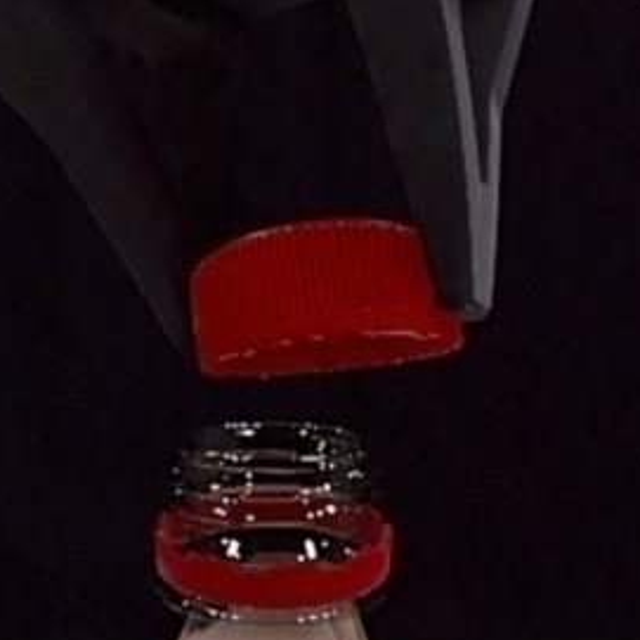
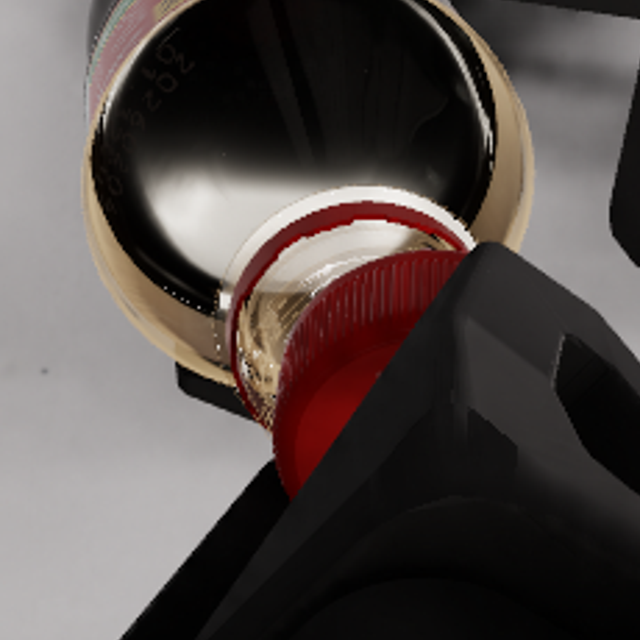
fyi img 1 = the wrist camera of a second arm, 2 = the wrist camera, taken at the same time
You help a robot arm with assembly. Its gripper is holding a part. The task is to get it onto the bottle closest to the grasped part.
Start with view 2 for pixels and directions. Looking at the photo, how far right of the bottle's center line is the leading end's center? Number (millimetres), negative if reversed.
5.2

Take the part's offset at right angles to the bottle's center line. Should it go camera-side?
No.

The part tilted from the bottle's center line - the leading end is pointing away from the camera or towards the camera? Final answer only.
Towards

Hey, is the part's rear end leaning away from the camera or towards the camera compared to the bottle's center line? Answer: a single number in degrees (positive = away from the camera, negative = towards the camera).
2
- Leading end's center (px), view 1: (332,359)
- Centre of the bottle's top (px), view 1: (274,436)
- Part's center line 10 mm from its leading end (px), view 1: (321,277)
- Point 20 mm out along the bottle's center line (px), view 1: (275,273)
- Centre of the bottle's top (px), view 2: (382,389)
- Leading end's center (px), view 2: (433,379)
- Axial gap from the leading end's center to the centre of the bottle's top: 9.7 mm
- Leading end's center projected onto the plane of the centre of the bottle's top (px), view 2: (416,335)
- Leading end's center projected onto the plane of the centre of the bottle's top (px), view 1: (329,441)

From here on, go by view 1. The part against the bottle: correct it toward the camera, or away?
away

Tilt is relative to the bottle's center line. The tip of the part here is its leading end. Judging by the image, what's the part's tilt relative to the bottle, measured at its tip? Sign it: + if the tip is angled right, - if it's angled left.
8°
